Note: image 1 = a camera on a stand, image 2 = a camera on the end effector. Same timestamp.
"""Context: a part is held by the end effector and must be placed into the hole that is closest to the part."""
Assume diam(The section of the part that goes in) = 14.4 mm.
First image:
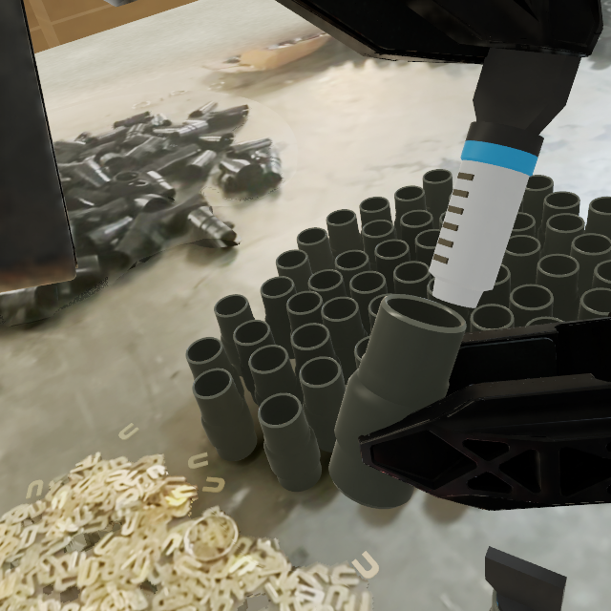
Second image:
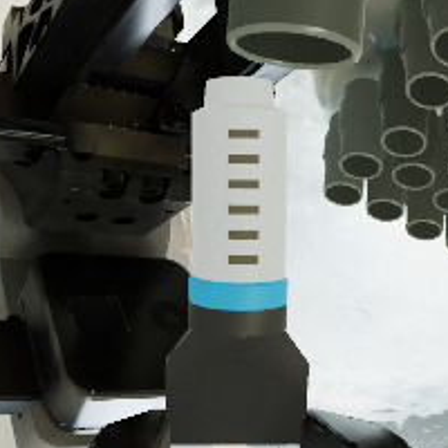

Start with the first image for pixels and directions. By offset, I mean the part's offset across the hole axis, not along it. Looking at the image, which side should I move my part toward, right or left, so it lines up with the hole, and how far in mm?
Left, 5.7 mm
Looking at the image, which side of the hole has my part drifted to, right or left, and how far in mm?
Right, 5.7 mm
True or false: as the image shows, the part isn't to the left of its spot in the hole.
True
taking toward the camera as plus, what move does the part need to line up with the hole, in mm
-5.4 mm
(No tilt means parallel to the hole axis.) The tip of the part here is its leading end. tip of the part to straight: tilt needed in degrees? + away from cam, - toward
+7°
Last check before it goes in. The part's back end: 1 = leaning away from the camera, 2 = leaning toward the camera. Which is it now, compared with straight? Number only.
1
